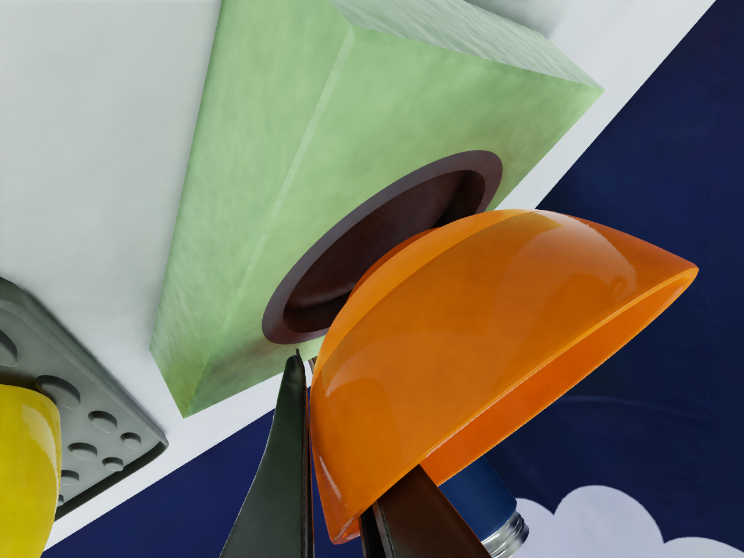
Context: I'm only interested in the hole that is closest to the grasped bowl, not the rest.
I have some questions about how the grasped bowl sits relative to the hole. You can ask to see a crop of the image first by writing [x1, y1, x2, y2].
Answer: [210, 90, 600, 480]
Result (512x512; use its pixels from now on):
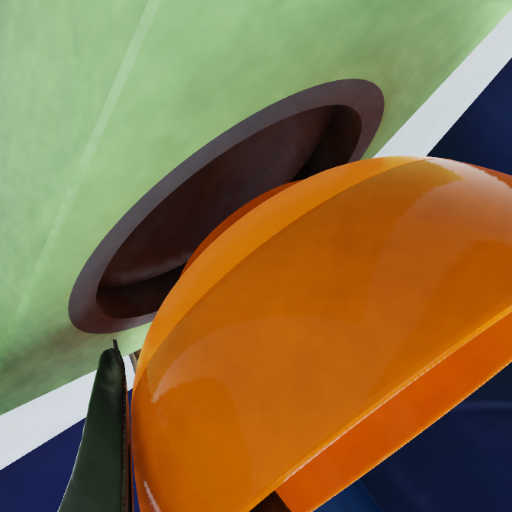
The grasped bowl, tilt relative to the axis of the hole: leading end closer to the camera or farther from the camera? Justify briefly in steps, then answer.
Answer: If it were straight, the grasped bowl would be seen about 77° from end-on
It's seen about 64° from end-on
Its tail end leans 77 - 64 = 13° closer to the camera, so its leading end points farther from the camera
Answer: Farther
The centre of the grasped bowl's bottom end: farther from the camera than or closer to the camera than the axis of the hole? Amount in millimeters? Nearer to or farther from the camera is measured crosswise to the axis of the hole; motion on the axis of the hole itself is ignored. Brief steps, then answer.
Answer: Leading end at [260, 254], hole at [235, 224]
Gap along the axis ≈ 9.8 mm
Pushed straight in, it lands at [239, 226]
Its miss has a component of 4.5 px farther from the camera
Scale that way ≈ 1.11 px/mm
Offset = 4.5 / 1.11 = 4.1 mm
Answer: Farther, 4.1 mm
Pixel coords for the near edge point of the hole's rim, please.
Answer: [195, 173]
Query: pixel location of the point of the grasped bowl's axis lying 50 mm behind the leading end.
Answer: [387, 413]
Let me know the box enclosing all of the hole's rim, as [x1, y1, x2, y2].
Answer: [96, 105, 361, 318]
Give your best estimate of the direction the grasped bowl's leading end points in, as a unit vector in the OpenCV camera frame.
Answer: [-0.52, -0.70, 0.49]
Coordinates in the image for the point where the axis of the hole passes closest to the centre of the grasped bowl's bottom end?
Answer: [256, 253]
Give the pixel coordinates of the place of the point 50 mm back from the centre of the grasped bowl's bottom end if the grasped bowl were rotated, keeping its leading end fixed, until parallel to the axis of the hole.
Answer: [383, 415]
